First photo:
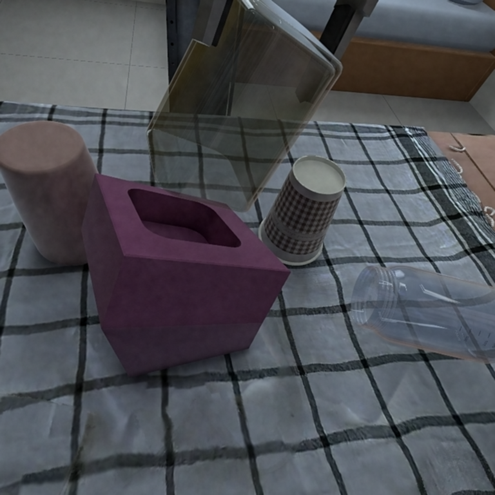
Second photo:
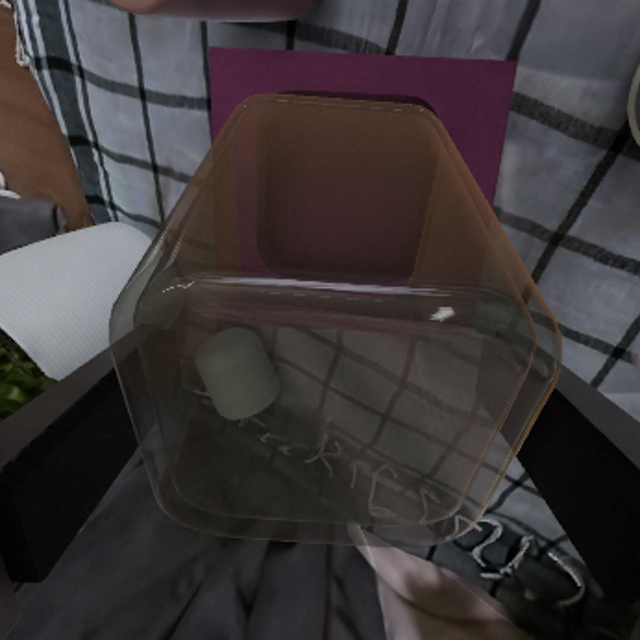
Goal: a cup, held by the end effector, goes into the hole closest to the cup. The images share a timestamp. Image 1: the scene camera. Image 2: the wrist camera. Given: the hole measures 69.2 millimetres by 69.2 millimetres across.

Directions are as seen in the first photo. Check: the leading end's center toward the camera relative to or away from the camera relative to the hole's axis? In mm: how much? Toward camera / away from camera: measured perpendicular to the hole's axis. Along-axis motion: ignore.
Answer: toward, 7.8 mm

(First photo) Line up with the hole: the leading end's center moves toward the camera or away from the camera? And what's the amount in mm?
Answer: away, 7.8 mm

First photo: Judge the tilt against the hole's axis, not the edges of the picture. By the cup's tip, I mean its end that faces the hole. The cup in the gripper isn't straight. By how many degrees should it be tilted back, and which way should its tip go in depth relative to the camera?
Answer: 17°, tip toward the camera

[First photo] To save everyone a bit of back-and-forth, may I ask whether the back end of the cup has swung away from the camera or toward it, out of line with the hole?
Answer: Toward

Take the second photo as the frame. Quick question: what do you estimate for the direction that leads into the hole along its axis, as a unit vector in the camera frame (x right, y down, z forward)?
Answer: [0.02, -0.32, 0.95]

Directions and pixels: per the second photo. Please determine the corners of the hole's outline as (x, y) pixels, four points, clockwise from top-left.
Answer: (256, 88), (446, 97), (422, 284), (256, 275)

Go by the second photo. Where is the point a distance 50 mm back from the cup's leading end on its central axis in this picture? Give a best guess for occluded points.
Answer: (328, 297)

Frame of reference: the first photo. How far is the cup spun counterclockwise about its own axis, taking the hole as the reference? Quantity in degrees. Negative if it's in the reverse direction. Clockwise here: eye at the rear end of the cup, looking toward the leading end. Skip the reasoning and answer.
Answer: -1

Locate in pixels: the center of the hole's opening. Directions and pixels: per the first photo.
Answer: (185, 216)

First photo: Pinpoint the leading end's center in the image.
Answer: (199, 170)

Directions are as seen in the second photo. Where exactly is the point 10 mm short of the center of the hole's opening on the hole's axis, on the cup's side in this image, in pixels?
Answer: (346, 192)

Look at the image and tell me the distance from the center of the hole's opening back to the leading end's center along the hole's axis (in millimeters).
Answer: 35.5 mm

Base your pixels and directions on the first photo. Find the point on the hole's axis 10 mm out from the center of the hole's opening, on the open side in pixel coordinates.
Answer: (189, 203)

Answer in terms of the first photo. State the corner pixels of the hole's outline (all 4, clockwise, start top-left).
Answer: (123, 185), (209, 204), (248, 249), (148, 235)

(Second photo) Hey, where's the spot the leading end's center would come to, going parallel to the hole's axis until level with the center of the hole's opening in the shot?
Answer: (330, 207)

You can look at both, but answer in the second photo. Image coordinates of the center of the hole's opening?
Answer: (345, 192)

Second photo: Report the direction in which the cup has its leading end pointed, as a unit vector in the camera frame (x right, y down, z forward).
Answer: [0.03, -0.61, 0.79]

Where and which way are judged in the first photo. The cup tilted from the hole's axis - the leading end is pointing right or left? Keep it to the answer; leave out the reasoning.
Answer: left

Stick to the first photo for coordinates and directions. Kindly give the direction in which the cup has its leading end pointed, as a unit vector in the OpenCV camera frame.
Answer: [-0.53, 0.62, 0.57]

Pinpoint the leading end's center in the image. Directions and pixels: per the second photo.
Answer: (330, 212)

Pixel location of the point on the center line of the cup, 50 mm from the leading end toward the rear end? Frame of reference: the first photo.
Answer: (240, 99)

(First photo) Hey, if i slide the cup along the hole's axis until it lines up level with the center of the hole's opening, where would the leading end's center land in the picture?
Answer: (180, 219)

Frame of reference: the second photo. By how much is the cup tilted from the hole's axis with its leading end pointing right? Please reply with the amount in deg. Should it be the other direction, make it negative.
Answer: 1

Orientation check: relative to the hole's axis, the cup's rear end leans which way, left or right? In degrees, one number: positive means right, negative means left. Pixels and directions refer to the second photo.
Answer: -1

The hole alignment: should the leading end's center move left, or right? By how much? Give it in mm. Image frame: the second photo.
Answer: right, 5.7 mm

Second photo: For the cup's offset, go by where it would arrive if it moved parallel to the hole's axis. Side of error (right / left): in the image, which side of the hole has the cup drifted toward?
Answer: Left
